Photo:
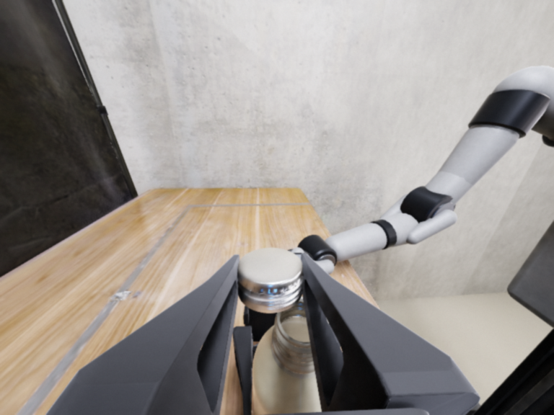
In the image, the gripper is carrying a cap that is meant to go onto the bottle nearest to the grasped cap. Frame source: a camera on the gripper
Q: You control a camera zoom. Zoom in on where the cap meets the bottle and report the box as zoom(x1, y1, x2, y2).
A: zoom(190, 200, 360, 370)
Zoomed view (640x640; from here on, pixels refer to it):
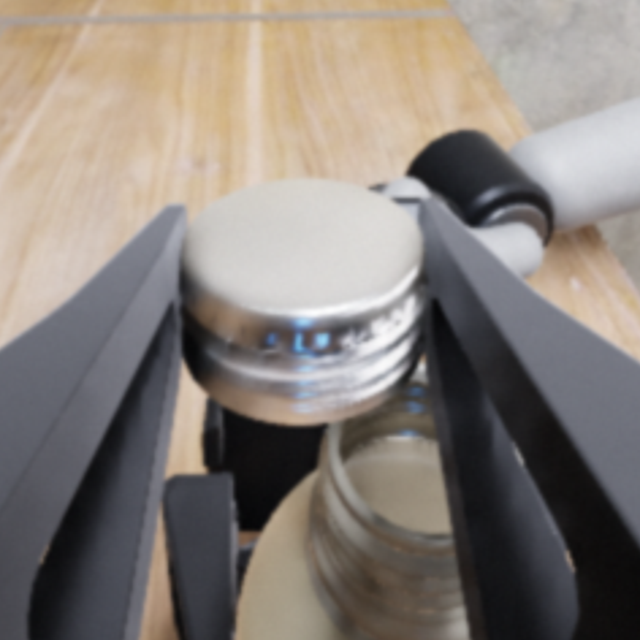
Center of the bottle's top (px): (423, 441)
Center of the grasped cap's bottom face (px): (303, 326)
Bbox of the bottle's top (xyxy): [326, 359, 523, 545]
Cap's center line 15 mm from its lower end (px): (303, 244)
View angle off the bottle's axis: 37°
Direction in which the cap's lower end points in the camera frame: [-0.01, 0.96, 0.27]
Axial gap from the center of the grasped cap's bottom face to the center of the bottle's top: 22.4 mm
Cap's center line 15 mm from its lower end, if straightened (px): (304, 253)
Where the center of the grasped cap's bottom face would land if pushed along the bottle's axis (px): (302, 423)
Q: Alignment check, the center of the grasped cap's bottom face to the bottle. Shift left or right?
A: Right
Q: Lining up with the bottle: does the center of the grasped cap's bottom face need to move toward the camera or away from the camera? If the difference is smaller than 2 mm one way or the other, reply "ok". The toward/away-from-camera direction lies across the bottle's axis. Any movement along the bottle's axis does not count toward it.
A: ok
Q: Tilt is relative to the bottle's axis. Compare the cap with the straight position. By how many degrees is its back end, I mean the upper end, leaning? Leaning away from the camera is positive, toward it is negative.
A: +8°
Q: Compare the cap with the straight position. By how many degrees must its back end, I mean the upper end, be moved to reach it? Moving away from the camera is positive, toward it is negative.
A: -8°
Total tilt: 8°
